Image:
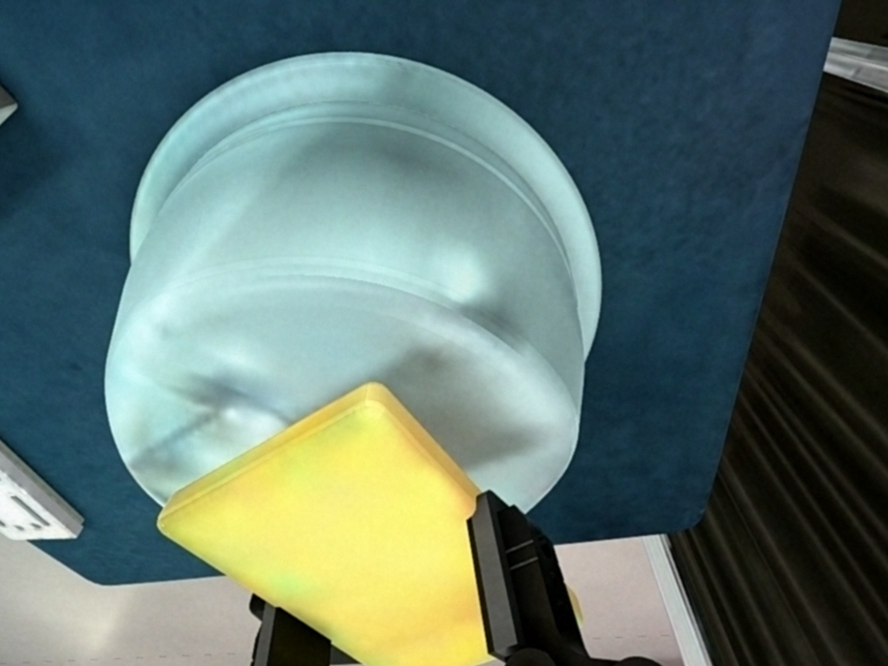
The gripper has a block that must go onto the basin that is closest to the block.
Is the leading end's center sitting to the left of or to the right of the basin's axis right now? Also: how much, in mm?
right, 20.3 mm
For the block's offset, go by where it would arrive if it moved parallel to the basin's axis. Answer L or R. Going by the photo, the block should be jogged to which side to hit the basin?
L
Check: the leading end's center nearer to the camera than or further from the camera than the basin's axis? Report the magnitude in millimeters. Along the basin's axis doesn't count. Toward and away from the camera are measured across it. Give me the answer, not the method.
nearer, 30.5 mm
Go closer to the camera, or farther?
Farther.
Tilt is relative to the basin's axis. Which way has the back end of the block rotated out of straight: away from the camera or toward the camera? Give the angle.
Toward the camera, 9°
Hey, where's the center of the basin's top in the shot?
(340, 476)
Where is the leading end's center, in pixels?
(390, 547)
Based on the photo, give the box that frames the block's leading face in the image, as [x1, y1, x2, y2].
[171, 366, 579, 657]
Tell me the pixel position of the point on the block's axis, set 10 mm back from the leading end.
(388, 577)
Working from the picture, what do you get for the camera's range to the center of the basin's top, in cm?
19.9 cm
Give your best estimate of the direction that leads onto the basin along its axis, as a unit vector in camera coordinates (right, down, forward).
[0.04, -0.66, 0.75]
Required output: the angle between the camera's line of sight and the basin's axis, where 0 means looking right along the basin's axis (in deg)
55°
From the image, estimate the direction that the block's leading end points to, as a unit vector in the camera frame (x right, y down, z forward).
[0.02, -0.54, 0.84]
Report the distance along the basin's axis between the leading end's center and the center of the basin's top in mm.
43.8 mm
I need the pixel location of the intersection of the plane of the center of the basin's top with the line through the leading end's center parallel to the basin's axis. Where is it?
(400, 434)
